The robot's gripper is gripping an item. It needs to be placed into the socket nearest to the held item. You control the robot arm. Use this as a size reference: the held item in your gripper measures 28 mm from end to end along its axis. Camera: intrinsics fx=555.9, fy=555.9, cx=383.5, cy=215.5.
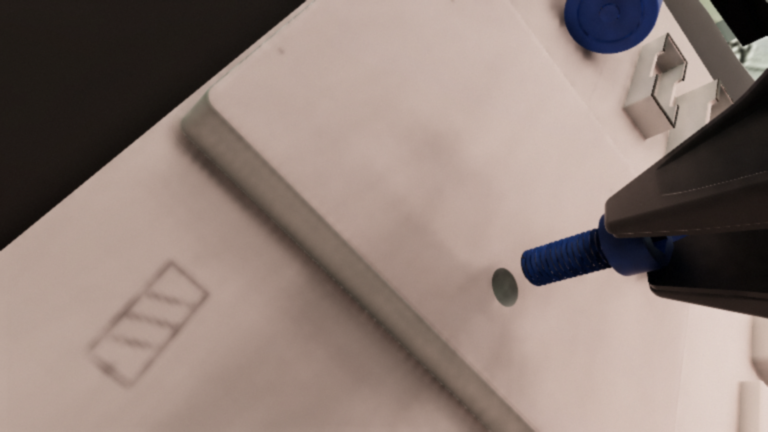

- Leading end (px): (531, 268)
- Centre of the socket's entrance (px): (505, 287)
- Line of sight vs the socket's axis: 51.9°
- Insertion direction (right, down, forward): [-0.62, 0.28, 0.74]
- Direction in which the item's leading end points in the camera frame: [-0.62, 0.30, 0.72]
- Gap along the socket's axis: 9 mm
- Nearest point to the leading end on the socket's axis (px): (536, 279)
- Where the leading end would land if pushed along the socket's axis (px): (501, 276)
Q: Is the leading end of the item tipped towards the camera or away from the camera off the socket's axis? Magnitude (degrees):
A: Towards, 0.8°
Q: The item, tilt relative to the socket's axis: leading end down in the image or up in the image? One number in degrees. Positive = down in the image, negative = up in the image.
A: 0.9
